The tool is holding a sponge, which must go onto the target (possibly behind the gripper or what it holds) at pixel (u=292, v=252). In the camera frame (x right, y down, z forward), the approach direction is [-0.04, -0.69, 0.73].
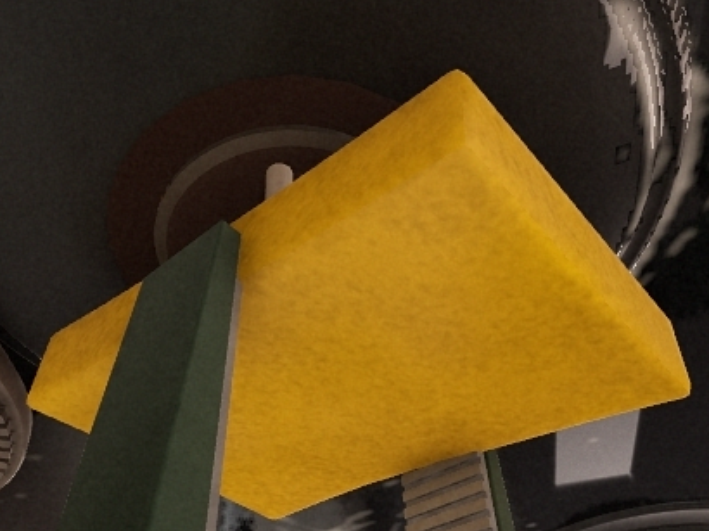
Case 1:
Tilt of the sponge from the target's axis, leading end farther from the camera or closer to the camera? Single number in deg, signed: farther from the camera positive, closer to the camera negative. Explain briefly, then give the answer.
Leading end at (339, 325)
20 mm back along its center line: (334, 402)
If it were straight, that would be at (345, 396)
The difference has a component of 6.3 px farther from the camera
At about 2.9 px/mm, that's 6.3 / 2.9 = 2.2 mm
Its rear end leans asin(2.2 / 20) = 6° that way, so its leading end points closer to the camera
Answer: -6
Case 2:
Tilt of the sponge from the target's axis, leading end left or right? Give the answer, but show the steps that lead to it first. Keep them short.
Leading end at (339, 325)
20 mm back along its center line: (334, 402)
If it were straight, that would be at (345, 396)
The difference has a component of 10.5 px left
At about 4.78 px/mm, that's 10.5 / 4.78 = 2.2 mm
Its rear end leans asin(2.2 / 20) = 6° that way, so its leading end points right
Answer: Right
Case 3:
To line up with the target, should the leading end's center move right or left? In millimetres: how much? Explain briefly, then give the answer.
Leading end at (339, 325), target at (292, 252)
Gap along the axis ≈ 20.3 mm
Pushed straight on, it lands at (335, 266)
Its miss has a component of 42.2 px right
Scale that way ≈ 4.03 px/mm
Offset = 42.2 / 4.03 = 10.5 mm
Answer: Left, 10.5 mm
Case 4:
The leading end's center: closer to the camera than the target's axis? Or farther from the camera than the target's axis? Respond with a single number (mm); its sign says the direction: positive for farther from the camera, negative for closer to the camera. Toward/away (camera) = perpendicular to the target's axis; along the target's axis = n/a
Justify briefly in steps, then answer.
Leading end at (339, 325), target at (292, 252)
Gap along the axis ≈ 20.3 mm
Pushed straight on, it lands at (335, 266)
Its miss has a component of 15.3 px farther from the camera
Scale that way ≈ 3.01 px/mm
Offset = 15.3 / 3.01 = 5.1 mm
Answer: 5.1
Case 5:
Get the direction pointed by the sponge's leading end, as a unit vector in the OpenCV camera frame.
[0.07, -0.76, 0.65]
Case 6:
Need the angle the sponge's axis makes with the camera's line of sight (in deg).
54 degrees
